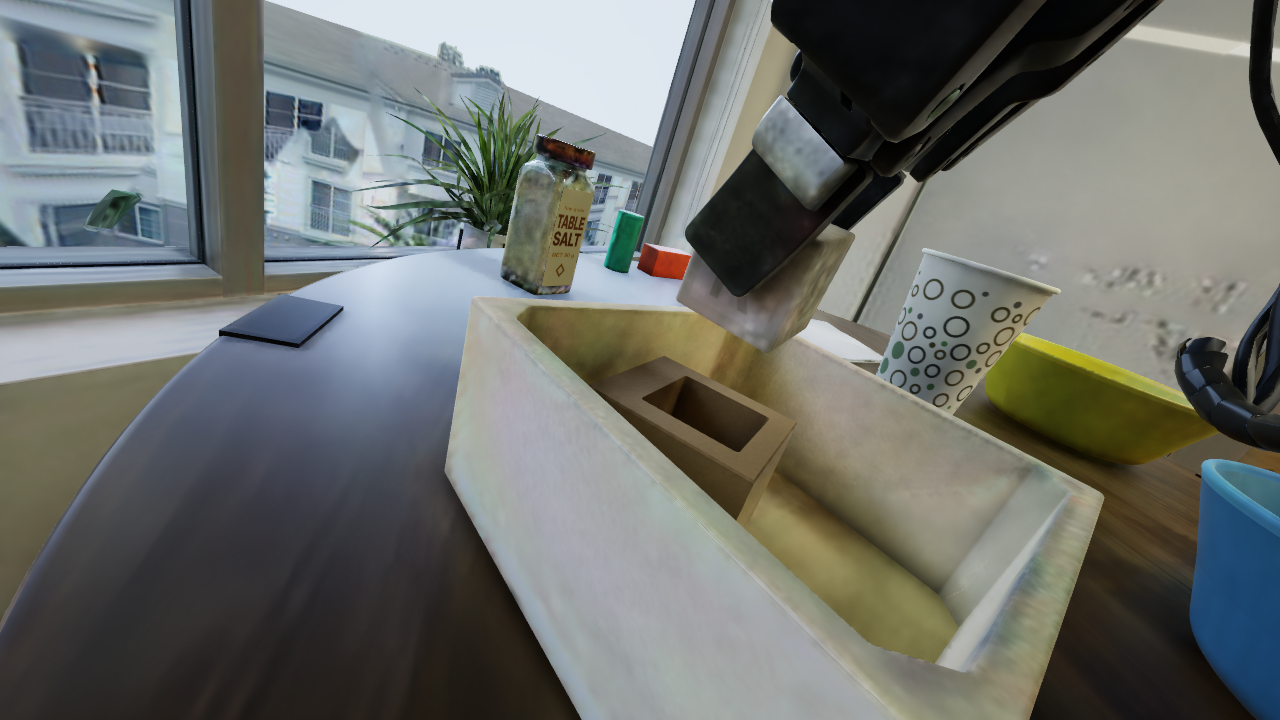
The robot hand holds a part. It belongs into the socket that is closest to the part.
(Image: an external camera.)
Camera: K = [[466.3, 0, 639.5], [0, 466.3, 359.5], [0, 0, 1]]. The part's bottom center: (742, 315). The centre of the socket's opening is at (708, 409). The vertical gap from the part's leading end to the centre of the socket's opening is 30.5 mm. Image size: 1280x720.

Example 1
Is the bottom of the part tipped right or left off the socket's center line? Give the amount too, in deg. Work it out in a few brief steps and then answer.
Bottom at (742, 315)
10 mm back along its center line: (756, 284)
If it were straight, that would be at (755, 282)
The difference has a component of 1.8 px right
At about 3.65 px/mm, that's 1.8 / 3.65 = 0.5 mm
Its tail end leans asin(0.5 / 10) = 3° that way, so its bottom points left
Answer: 3° left
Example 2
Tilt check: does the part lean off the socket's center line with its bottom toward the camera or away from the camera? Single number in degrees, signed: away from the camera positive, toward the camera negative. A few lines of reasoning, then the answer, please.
If it were straight, the part would be seen about 78° from end-on
It's seen about 69° from end-on
Its tail end leans 78 - 69 = 9° toward the camera, so its bottom points away from the camera
Answer: 9
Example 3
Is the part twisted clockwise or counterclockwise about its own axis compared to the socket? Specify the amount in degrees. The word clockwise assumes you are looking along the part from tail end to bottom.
4° clockwise
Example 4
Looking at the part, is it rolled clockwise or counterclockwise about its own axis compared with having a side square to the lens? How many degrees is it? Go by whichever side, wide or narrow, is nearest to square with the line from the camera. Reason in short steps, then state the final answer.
Across its bottom, its midline runs from (699, 292) to (788, 342)
Square to the camera, that would run from (694, 295) to (791, 336)
So it's rolled about 17° clockwise
Answer: 17° clockwise
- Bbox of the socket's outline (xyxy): [640, 375, 770, 453]
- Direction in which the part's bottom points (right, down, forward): [-0.28, 0.81, 0.51]
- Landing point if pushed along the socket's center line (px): (706, 406)
